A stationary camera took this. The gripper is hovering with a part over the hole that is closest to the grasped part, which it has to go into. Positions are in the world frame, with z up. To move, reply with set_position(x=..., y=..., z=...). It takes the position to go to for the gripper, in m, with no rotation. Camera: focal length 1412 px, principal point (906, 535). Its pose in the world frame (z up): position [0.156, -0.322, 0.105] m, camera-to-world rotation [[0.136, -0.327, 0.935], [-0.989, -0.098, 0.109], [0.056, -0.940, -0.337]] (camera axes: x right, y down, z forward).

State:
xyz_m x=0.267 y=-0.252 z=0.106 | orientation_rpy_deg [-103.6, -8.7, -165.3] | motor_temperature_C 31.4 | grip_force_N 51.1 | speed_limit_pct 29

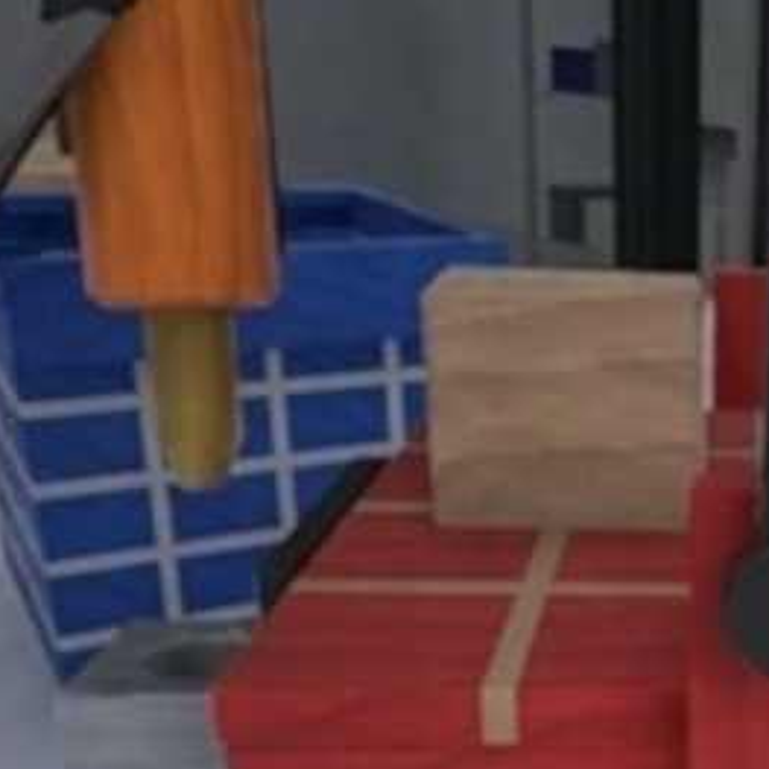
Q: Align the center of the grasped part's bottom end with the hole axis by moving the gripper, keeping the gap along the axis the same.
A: set_position(x=0.266, y=-0.250, z=0.106)
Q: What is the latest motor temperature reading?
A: 31.4 C
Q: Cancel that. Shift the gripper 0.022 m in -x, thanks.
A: set_position(x=0.245, y=-0.252, z=0.106)
